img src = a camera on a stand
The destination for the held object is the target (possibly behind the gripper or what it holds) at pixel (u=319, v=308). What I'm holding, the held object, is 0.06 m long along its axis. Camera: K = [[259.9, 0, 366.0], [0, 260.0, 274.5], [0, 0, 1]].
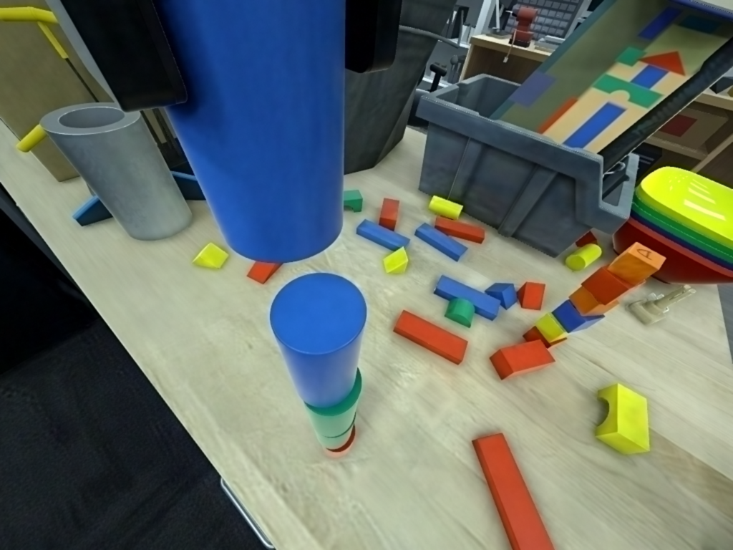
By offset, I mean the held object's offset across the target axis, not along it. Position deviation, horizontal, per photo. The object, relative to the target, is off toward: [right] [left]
Left

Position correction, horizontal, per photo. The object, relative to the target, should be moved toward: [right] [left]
Right

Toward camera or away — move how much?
11.7 mm toward the camera.

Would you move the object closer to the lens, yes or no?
Yes

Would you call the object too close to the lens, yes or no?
No
